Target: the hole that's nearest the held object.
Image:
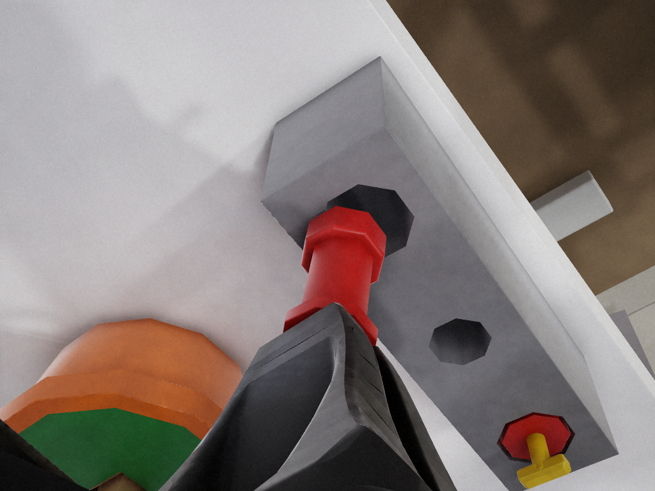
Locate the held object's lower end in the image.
[345, 239]
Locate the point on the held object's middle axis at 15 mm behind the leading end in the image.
[339, 274]
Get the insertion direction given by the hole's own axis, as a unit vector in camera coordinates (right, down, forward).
[0.03, -0.57, 0.82]
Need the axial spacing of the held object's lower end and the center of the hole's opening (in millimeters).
1.3 mm
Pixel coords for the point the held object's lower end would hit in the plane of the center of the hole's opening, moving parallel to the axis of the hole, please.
[345, 236]
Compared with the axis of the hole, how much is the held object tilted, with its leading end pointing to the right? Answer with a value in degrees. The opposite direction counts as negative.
5
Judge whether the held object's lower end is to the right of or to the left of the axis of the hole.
left
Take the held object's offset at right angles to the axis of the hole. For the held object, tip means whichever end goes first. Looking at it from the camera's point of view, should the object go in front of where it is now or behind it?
front
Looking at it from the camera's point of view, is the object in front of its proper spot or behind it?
behind
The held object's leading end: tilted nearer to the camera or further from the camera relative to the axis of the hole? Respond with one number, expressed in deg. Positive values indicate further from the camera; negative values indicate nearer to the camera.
1
